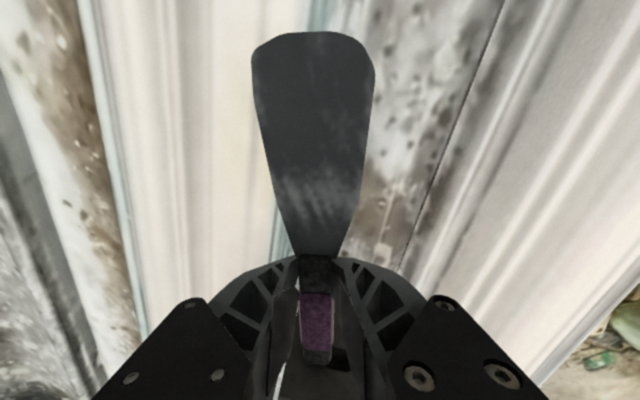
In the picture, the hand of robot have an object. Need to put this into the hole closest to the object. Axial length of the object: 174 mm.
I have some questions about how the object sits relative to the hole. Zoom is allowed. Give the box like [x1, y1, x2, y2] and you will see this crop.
[250, 280, 360, 390]
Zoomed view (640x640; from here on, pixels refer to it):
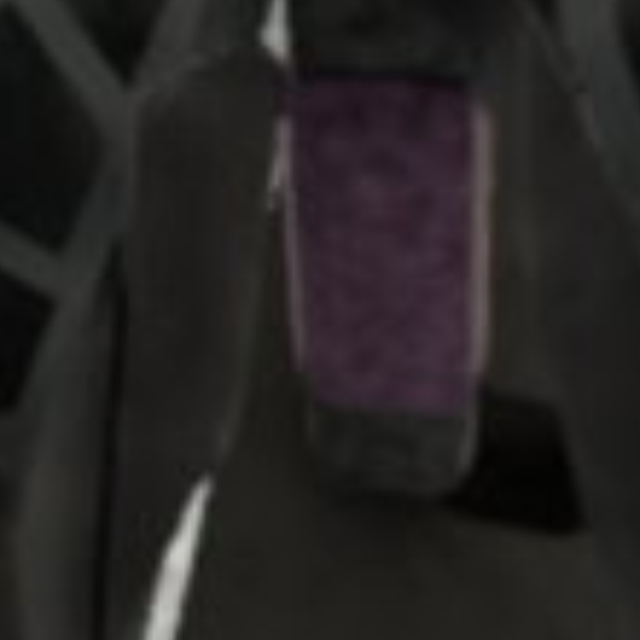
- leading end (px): (393, 449)
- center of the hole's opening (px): (512, 457)
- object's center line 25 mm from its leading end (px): (391, 296)
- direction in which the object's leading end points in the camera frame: [0.01, 0.92, 0.39]
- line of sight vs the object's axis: 31°
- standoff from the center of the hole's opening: 0.33 cm
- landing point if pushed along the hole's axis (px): (389, 468)
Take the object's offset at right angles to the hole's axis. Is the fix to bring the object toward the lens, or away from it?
Away from the lens, 6.6 mm.
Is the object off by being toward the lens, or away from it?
Toward the lens, 6.6 mm.
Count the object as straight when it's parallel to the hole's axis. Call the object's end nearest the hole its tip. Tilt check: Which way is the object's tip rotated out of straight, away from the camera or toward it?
The tip is rotated 3° away from the camera.
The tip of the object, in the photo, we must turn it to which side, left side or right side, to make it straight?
left
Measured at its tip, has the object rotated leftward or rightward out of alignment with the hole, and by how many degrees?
Rightward, 9°
